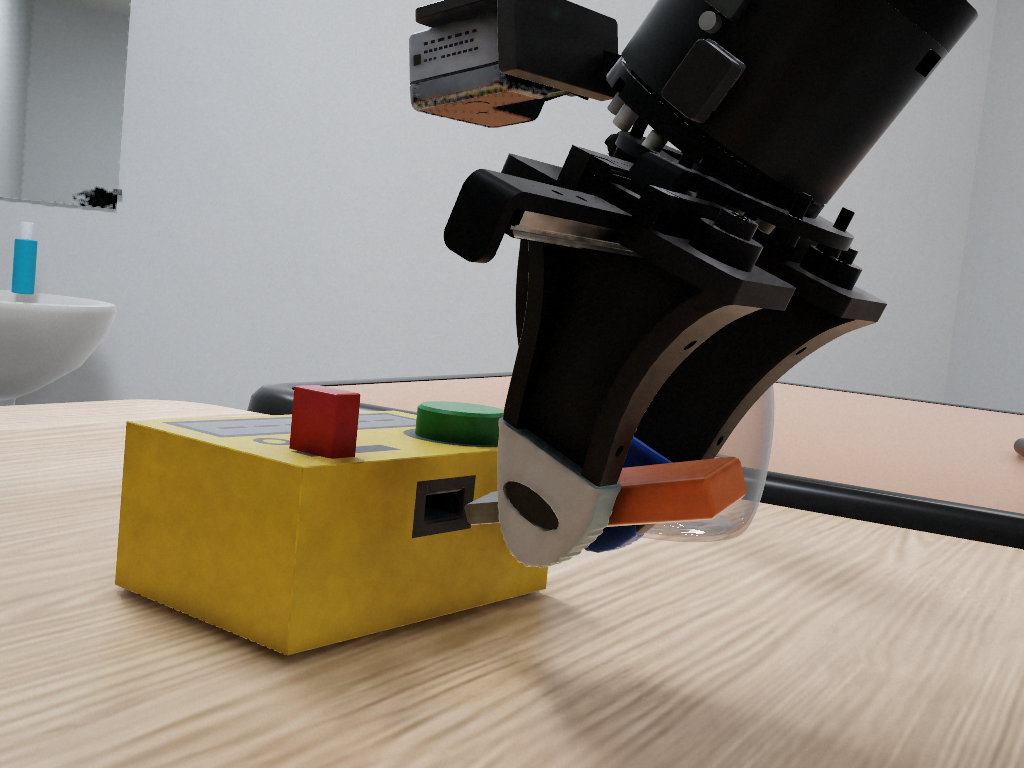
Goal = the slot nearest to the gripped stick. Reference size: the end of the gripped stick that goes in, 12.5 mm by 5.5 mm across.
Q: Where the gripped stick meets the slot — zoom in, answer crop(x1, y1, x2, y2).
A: crop(400, 460, 510, 570)
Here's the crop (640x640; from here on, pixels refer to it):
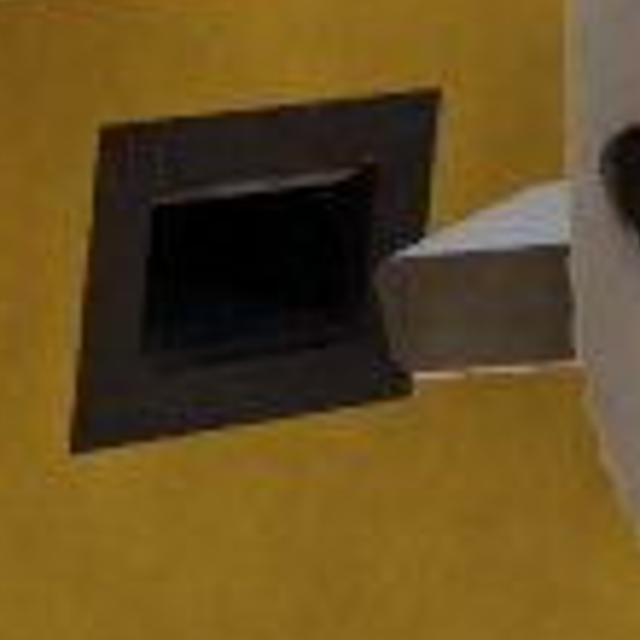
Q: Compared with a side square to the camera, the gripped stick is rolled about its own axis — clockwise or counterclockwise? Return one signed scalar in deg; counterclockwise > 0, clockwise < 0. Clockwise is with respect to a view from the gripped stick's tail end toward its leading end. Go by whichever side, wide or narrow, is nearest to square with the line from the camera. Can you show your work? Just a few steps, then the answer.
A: Across its leading end, its midline runs from x=438, y=222 to x=466, y=340
Square to the camera, that would run from x=447, y=220 to x=457, y=343
So it's rolled about 14° counterclockwise
Answer: +14
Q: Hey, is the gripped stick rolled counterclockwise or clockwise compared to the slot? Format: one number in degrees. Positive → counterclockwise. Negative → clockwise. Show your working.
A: Across its leading end, its midline runs from x=438, y=222 to x=466, y=340
Matched to the slot, that would run from x=445, y=220 to x=459, y=343
So it's rolled about 11° counterclockwise
Answer: +11
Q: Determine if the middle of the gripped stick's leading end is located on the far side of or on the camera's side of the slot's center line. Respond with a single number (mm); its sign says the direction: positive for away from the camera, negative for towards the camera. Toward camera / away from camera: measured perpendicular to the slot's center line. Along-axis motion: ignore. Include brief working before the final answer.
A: Leading end at x=452, y=281, slot at x=259, y=266
Gap along the axis ≈ 11.6 mm
Pushed straight in, it lands at x=258, y=231
Its miss has a component of 9.8 px towards the camera
Scale that way ≈ 13.7 px/mm
Offset = 9.8 / 13.7 = 0.7 mm
Answer: -0.7
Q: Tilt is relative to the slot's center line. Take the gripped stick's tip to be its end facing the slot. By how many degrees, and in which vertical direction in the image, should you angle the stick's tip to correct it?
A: 15° up
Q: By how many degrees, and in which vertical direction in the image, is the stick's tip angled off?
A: 15° down
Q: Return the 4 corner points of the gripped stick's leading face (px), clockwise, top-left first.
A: x=356, y=262, x=518, y=184, x=545, y=300, x=384, y=382
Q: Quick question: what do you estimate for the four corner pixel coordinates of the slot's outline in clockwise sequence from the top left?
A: x=161, y=197, x=370, y=171, x=354, y=332, x=145, y=364
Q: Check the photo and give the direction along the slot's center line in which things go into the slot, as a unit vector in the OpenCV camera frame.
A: [-0.79, -0.13, 0.60]
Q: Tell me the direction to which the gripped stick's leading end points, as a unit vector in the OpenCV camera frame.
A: [-0.80, 0.13, 0.58]
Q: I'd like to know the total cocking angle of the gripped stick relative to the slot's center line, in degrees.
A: 15°
